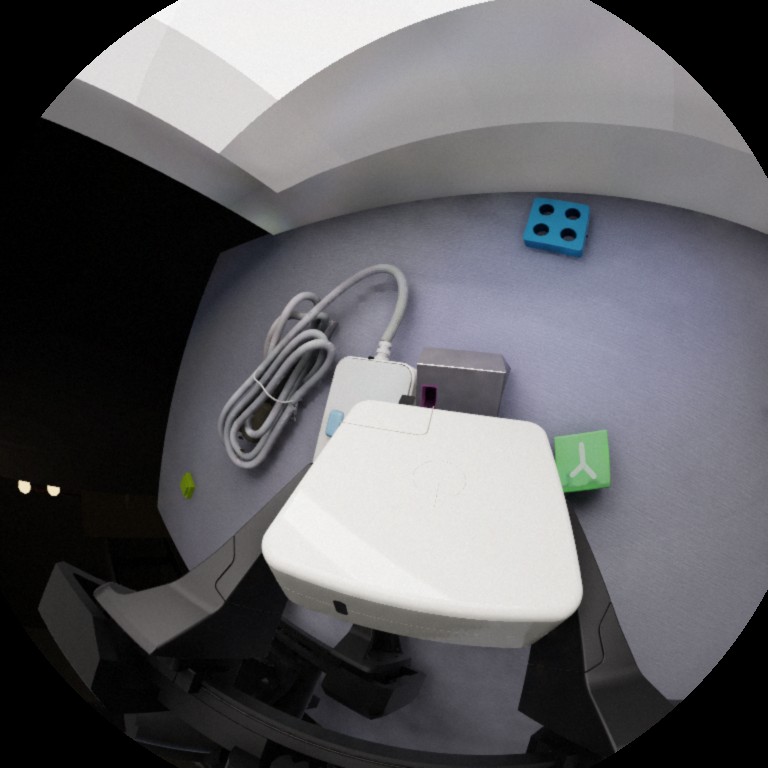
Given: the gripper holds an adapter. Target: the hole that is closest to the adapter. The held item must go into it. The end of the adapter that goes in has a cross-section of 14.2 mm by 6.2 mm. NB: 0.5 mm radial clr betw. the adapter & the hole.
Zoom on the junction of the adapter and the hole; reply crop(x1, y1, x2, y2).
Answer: crop(310, 340, 510, 540)
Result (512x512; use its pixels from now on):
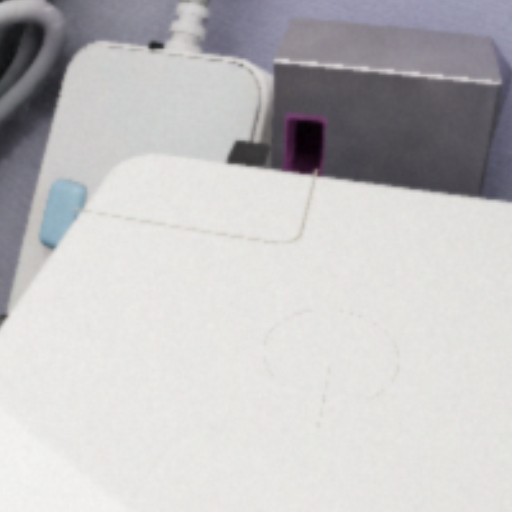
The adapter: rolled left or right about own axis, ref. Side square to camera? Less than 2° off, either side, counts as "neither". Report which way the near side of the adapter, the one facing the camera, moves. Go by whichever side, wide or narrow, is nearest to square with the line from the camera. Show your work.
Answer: Across its leading end, its midline runs from (233, 173) to (268, 179)
Square to the camera, that would run from (234, 170) to (267, 182)
So it's rolled about 15° left
Answer: left
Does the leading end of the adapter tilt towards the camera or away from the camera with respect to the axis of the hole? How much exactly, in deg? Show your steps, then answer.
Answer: If it were straight, the adapter would be seen about 33° from end-on
It's seen about 32° from end-on
Its tail end leans 33 - 32 = 1° towards the camera, so its leading end points away from the camera
Answer: away, 1°
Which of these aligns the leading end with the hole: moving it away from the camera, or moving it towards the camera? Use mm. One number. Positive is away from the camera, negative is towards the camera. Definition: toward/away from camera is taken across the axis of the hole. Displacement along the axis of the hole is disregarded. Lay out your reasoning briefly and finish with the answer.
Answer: Leading end at (250, 176), hole at (304, 153)
Gap along the axis ≈ 21.4 mm
Pushed straight in, it lands at (272, 120)
Its miss has a component of 21.2 px towards the camera
Scale that way ≈ 4.35 px/mm
Offset = 21.2 / 4.35 = 4.9 mm
Answer: +4.9
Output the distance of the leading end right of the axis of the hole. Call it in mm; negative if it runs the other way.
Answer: -8.1
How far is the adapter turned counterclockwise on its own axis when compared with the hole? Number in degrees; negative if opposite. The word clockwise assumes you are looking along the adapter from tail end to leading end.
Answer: -2
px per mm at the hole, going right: 5.0
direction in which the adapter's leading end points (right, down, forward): [0.26, -0.43, 0.87]
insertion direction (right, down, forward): [0.26, -0.44, 0.86]
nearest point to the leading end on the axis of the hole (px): (287, 212)
